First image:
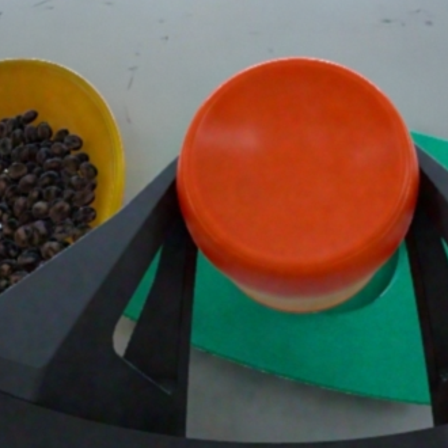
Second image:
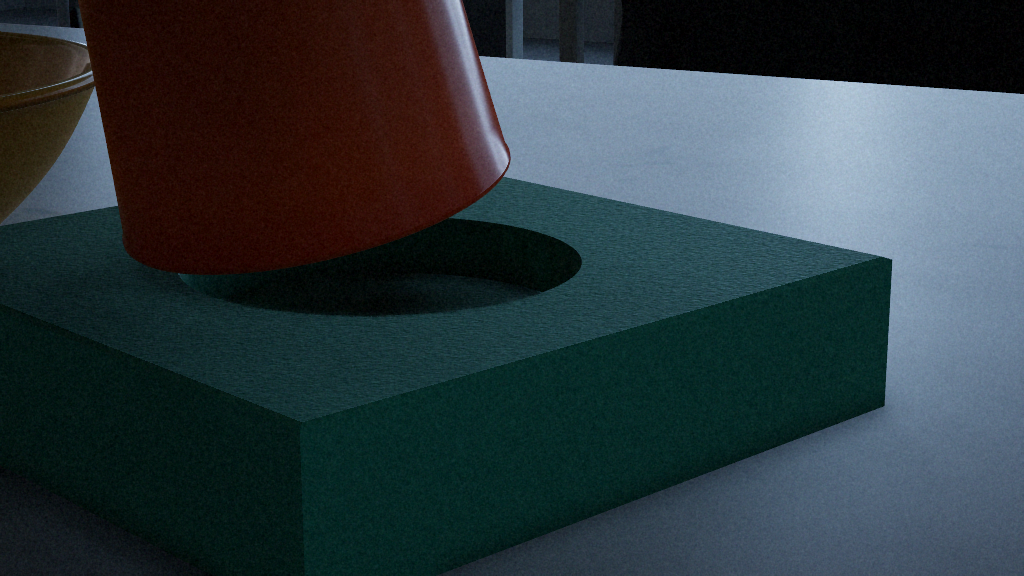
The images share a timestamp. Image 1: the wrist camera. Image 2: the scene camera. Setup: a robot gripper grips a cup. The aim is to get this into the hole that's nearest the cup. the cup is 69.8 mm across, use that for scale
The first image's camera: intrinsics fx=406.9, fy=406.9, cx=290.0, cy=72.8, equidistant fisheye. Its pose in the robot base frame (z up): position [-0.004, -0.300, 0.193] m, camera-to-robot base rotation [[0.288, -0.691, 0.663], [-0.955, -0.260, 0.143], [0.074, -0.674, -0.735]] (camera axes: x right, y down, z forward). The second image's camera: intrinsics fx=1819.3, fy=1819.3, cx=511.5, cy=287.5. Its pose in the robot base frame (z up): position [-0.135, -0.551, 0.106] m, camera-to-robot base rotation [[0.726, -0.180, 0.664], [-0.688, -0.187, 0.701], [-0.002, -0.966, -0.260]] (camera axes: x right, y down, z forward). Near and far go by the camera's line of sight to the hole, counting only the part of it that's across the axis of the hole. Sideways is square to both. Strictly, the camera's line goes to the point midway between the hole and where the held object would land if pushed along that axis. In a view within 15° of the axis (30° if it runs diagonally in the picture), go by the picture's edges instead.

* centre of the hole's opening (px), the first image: [328, 234]
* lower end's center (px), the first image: [300, 227]
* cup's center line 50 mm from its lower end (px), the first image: [299, 197]
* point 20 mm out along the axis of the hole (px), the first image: [336, 216]
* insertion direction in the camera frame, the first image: [-0.07, 0.67, 0.74]
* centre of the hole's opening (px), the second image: [381, 260]
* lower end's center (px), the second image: [318, 198]
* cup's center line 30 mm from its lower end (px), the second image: [278, 35]
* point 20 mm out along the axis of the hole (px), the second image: [378, 148]
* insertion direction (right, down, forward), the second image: [0.00, 0.97, 0.26]
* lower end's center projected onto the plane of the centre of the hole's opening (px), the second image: [320, 252]
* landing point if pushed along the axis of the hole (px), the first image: [298, 235]

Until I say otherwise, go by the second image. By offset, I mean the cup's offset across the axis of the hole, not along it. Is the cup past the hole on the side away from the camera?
Yes

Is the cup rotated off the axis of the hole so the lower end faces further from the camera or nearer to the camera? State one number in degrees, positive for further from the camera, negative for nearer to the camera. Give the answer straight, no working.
6

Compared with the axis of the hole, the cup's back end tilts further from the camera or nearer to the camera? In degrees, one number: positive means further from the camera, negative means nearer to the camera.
-6

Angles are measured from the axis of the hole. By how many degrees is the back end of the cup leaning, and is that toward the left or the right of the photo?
11°, toward the left.

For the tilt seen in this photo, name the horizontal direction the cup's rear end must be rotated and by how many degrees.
Right, 11°

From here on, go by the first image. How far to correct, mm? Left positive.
-11.7 mm

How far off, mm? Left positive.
11.7 mm
